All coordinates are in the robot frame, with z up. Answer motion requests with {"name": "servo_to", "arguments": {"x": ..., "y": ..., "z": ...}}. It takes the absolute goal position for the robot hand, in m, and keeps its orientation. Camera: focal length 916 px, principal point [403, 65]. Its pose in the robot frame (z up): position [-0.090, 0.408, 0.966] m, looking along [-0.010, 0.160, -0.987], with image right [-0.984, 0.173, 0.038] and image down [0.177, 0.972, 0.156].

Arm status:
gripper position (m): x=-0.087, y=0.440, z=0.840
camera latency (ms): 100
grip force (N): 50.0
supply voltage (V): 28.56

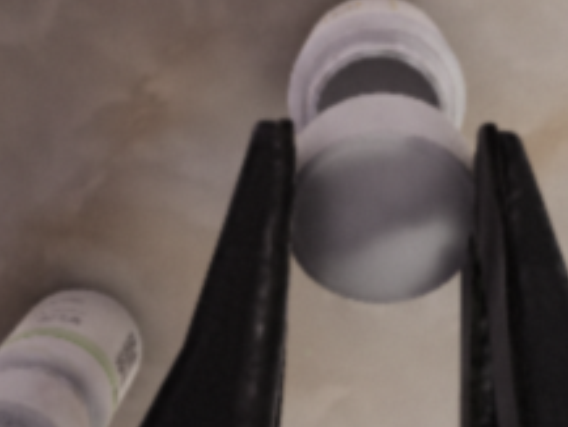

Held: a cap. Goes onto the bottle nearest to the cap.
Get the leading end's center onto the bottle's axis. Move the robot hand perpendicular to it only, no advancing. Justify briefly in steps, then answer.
Now at x=-0.087, y=0.440, z=0.840
Move by x=-0.001, y=-0.005, z=0.000
x: -0.087 - 0.001 = -0.088
y: 0.440 - 0.005 = 0.435
z: 0.840 + 0.000 = 0.840
=> {"name": "servo_to", "arguments": {"x": -0.088, "y": 0.435, "z": 0.840}}
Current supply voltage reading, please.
28.56 V
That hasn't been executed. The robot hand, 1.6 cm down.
{"name": "servo_to", "arguments": {"x": -0.087, "y": 0.440, "z": 0.824}}
